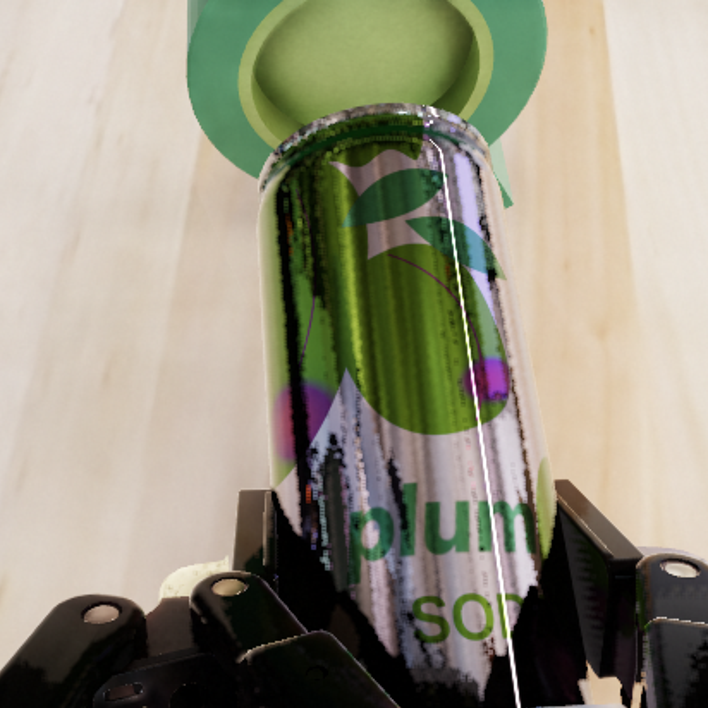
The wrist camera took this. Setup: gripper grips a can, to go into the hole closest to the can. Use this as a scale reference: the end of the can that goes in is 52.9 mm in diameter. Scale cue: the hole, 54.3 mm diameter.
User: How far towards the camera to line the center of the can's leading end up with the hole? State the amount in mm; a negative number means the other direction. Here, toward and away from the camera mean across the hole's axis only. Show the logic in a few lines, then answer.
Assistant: Leading end at (373,183), hole at (364,83)
Gap along the axis ≈ 30.8 mm
Pushed straight in, it lands at (361,82)
Its miss has a component of 1.0 px nearer to the camera
Scale that way ≈ 3.25 px/mm
Offset = 1.0 / 3.25 = 0.3 mm
Answer: -0.3

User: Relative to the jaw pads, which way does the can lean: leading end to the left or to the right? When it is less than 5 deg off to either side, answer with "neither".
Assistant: neither

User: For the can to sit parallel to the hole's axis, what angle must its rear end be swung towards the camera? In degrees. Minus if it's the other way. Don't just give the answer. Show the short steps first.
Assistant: Leading end at (373,183)
50 mm back along its center line: (397,389)
If it were straight, that would be at (395,381)
The difference has a component of 9.0 px further from the camera
At about 2.26 px/mm, that's 9.0 / 2.26 = 4.0 mm
Its rear end leans asin(4.0 / 50) = 5° that way, so its leading end points nearer to the camera
Answer: +5

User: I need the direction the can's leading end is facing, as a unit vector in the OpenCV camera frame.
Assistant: [-0.06, -0.93, 0.36]
